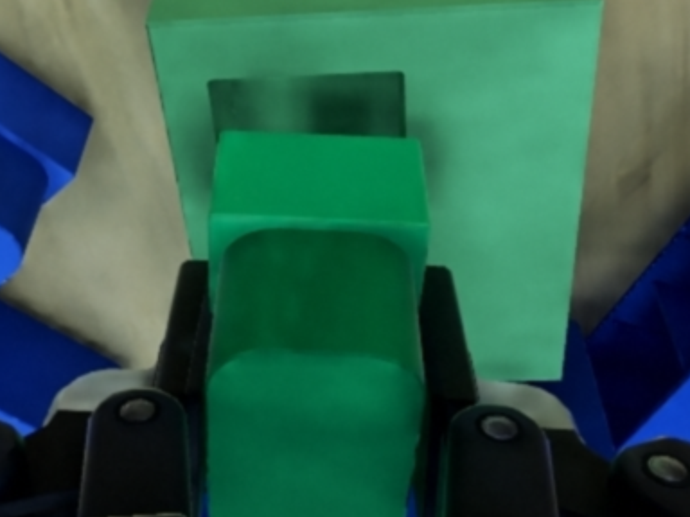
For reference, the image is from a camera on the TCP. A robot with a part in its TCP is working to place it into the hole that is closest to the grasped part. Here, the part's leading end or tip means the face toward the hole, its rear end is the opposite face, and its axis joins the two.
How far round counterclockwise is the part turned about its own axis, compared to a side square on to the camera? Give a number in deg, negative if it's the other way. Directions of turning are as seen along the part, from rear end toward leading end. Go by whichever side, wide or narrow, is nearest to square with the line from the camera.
-1.9
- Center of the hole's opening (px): [317, 215]
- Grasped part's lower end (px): [311, 275]
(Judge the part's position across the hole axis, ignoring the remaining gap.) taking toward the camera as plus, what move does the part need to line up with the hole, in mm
-1.7 mm
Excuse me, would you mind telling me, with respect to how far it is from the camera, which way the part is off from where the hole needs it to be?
Too near the camera
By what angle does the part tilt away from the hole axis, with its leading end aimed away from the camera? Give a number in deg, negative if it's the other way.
+0.2
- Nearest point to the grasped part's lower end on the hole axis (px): [316, 282]
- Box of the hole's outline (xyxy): [206, 70, 410, 333]
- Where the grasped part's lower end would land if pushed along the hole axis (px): [312, 209]
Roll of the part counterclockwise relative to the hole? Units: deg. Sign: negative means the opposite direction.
-6.5
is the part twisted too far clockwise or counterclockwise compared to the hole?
clockwise
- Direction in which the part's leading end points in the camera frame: [0.03, -0.54, 0.84]
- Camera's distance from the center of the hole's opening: 18.2 cm
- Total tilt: 0.3°
